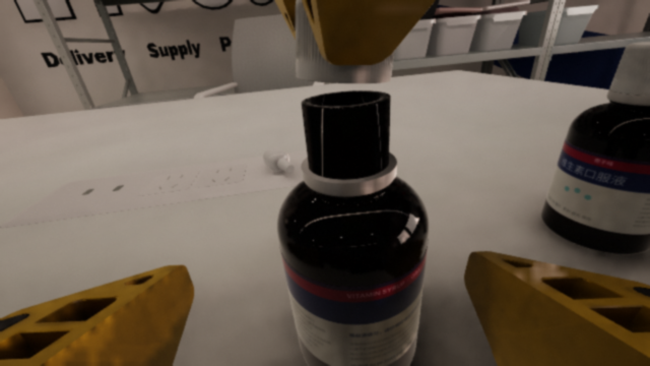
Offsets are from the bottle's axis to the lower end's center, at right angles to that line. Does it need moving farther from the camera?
No.
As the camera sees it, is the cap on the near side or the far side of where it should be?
the far side
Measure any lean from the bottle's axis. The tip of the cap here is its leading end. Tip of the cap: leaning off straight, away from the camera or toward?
Toward
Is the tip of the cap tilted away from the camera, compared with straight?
No
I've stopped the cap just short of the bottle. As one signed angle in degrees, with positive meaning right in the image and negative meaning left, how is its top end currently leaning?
6°
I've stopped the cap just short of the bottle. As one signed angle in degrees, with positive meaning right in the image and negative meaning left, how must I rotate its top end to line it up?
-6°
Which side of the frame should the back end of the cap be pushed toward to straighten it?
Left
